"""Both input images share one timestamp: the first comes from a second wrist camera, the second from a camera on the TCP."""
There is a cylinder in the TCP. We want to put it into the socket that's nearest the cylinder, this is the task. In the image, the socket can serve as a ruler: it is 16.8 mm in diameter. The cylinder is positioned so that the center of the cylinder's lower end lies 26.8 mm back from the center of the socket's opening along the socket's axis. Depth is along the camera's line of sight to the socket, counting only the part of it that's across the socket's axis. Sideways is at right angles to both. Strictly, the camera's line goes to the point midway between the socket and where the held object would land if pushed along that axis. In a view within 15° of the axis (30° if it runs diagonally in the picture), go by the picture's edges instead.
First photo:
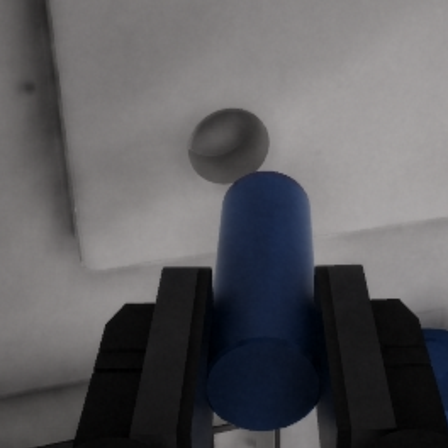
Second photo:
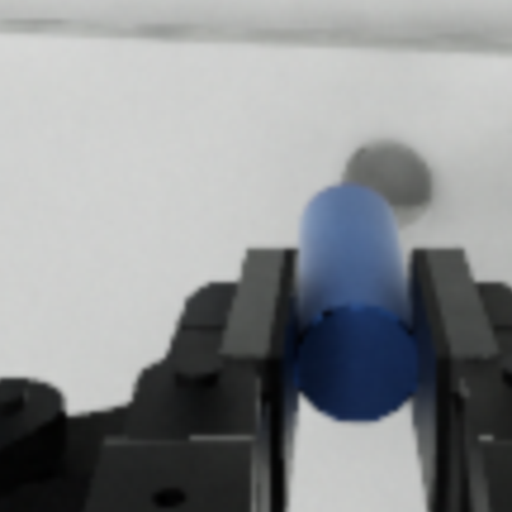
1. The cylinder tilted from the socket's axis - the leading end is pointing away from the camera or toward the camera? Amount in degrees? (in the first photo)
Away, 7°

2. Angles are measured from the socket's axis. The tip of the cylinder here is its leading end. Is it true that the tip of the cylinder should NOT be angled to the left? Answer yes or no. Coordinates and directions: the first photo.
no

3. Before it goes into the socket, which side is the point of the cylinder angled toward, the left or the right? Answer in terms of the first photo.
It's angled toward the right.

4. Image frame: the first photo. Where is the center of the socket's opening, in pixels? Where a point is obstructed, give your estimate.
(229, 147)

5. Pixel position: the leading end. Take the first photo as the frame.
(266, 209)

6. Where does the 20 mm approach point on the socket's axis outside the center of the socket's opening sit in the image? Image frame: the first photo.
(254, 191)

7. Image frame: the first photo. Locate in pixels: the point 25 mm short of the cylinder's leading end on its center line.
(266, 284)

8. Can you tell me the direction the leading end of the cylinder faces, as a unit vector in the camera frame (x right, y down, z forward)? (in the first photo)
[-0.06, -0.47, 0.88]

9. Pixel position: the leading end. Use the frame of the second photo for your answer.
(347, 229)

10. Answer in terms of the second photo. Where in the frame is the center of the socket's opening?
(386, 185)

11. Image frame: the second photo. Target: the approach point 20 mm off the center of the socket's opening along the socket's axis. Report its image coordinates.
(360, 218)

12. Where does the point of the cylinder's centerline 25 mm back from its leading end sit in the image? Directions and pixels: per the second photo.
(349, 288)

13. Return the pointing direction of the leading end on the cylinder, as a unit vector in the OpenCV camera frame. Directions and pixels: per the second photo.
[0.03, -0.29, 0.96]

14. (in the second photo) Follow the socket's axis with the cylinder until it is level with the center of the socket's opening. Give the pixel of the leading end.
(384, 184)

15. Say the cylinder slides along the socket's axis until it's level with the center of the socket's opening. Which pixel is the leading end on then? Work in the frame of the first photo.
(231, 147)
